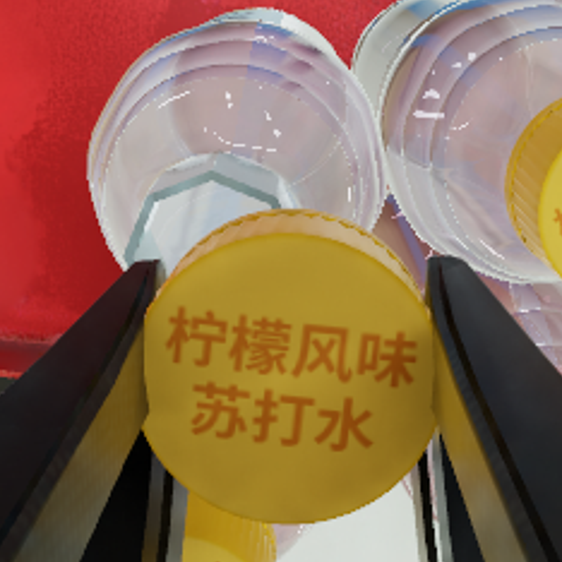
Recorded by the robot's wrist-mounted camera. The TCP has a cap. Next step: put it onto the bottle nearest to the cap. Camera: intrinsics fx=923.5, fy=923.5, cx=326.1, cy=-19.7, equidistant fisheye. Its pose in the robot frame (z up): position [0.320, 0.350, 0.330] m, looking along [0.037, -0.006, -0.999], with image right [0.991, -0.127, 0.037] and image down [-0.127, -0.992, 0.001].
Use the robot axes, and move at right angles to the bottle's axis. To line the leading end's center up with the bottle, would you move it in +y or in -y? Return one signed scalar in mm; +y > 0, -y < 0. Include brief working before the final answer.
Move right ≈ -11.1 mm, along [0.96, -0.27, 0.00]
Move away from the camera ≈ 0.1 mm, along [-0.27, -0.96, 0.00]
y: -11.1 × -0.27 + 0.1 × -0.96 = 2.9 mm
Final answer: 2.9
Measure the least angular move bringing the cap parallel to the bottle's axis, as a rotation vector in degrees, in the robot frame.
[9, 0, 0]
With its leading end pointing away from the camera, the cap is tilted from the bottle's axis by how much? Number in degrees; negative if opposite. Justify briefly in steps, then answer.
If it were straight, the cap would be seen about 23° from end-on
It's seen about 13° from end-on
Its back end leans 23 - 13 = 10° towards the camera, so its leading end points away from the camera
Final answer: 10
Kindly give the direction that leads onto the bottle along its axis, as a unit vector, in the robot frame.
[0.00, 0.00, -1.00]
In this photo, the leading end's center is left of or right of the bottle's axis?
right
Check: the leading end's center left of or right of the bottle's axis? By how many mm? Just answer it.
11.1 mm right
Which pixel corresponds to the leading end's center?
(291, 342)
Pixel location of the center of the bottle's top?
(213, 258)
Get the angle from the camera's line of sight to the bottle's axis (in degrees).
18
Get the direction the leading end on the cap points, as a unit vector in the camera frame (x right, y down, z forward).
[-0.02, 0.16, 0.99]
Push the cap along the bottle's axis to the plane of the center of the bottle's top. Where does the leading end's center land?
(291, 269)
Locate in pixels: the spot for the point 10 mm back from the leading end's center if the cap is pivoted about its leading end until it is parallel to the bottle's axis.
(291, 379)
